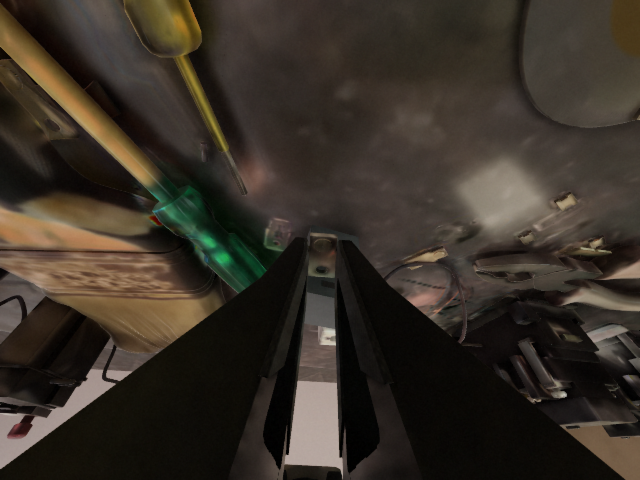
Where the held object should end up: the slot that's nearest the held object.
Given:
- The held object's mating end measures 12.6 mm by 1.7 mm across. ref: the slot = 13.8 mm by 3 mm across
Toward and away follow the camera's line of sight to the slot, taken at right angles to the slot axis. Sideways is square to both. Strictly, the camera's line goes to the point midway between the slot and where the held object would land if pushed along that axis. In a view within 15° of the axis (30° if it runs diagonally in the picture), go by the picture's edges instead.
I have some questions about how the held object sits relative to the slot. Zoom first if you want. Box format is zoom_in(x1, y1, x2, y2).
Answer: zoom_in(250, 220, 380, 350)
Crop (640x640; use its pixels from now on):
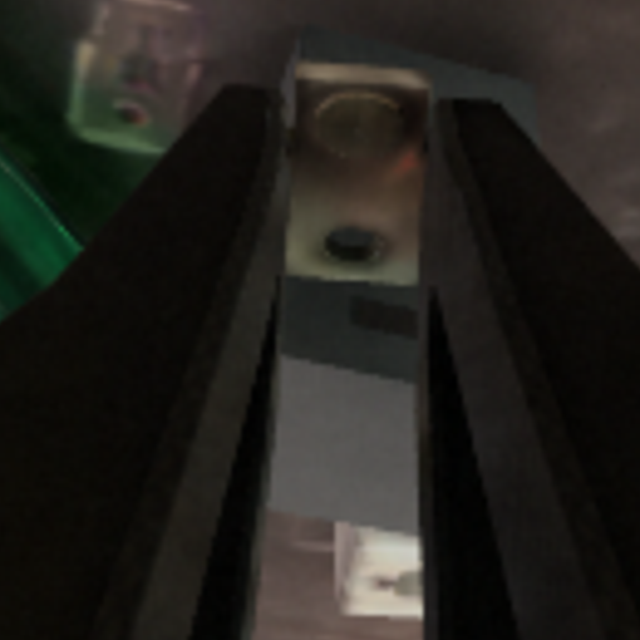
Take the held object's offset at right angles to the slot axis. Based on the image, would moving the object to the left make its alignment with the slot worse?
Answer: Yes
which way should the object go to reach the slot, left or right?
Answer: right
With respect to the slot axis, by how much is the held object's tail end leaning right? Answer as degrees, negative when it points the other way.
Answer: -13
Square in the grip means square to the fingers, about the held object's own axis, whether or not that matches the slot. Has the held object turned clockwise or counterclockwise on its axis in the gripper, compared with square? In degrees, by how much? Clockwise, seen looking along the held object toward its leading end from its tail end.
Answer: 2° clockwise
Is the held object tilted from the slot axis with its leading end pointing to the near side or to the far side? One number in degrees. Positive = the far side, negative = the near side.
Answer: +8
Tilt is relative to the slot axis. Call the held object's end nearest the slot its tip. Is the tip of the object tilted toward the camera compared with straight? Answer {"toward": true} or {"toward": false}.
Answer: {"toward": false}
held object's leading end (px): (349, 273)
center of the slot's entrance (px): (428, 327)
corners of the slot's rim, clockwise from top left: (360, 298), (494, 329), (495, 355), (359, 325)
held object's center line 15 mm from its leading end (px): (357, 166)
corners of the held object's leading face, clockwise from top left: (281, 260), (419, 270), (418, 286), (279, 276)
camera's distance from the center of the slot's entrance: 10.9 cm
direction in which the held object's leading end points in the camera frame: [-0.04, 0.69, 0.72]
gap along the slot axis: 5.9 mm
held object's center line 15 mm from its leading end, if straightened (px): (405, 171)
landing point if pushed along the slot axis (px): (330, 307)
